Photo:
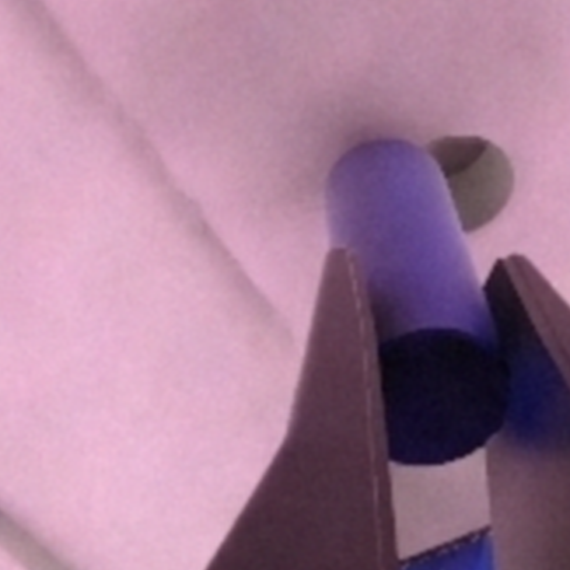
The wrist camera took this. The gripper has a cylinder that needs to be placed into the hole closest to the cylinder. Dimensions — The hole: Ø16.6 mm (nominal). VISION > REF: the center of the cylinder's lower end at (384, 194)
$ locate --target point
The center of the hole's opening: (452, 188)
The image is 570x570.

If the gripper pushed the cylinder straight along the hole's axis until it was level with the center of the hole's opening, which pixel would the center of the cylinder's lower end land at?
(379, 172)
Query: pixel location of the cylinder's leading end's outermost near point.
(368, 139)
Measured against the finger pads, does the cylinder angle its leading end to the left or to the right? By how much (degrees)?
0 deg
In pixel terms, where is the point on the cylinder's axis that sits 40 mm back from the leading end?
(421, 354)
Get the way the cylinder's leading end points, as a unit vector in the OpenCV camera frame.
[0.05, -0.24, 0.97]
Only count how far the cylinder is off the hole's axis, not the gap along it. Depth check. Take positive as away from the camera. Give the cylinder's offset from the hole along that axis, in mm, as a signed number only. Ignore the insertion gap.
-6.1
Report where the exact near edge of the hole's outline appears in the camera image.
(440, 139)
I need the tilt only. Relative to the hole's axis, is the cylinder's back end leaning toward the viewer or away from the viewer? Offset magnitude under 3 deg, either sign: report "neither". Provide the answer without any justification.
Toward
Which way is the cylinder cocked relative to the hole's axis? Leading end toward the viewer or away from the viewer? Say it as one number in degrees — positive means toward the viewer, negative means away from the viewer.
-13
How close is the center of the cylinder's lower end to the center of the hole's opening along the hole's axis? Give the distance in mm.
4.9 mm
